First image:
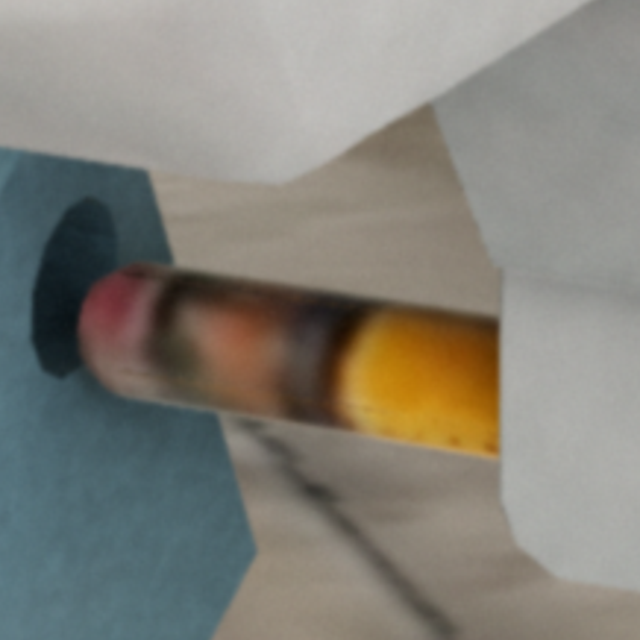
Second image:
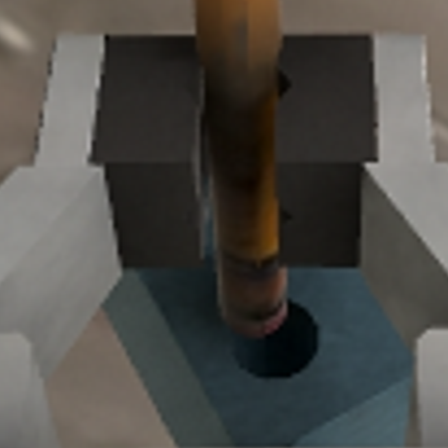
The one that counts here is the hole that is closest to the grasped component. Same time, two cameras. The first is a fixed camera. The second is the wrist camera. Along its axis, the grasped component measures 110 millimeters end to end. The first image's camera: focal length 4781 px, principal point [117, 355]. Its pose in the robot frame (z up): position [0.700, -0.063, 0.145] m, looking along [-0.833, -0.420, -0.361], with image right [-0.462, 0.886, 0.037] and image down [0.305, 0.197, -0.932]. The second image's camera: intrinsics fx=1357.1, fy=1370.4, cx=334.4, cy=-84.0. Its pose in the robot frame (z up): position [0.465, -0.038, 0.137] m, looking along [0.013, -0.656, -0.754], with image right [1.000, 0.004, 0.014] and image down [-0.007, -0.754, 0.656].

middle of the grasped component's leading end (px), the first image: [100, 324]
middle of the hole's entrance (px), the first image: [75, 287]
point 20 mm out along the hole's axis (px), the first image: [376, 353]
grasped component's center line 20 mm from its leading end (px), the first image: [399, 371]
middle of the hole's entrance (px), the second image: [274, 338]
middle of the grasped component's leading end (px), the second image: [254, 314]
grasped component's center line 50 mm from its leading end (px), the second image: [240, 53]
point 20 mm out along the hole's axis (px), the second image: [270, 240]
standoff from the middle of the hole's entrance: 1 mm
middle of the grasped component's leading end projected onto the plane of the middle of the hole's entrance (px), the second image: [254, 316]
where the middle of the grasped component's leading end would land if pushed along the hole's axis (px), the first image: [93, 322]
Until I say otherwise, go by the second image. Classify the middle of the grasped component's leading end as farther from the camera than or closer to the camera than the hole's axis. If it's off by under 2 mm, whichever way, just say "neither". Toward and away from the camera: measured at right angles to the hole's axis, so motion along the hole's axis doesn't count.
farther
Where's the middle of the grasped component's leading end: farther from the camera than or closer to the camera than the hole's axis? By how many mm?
farther, 3 mm
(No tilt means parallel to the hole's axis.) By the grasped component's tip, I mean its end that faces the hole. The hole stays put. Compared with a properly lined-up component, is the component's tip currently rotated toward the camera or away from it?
The tip is rotated 3.5° away from the camera.
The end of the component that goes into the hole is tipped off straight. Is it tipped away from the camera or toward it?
away
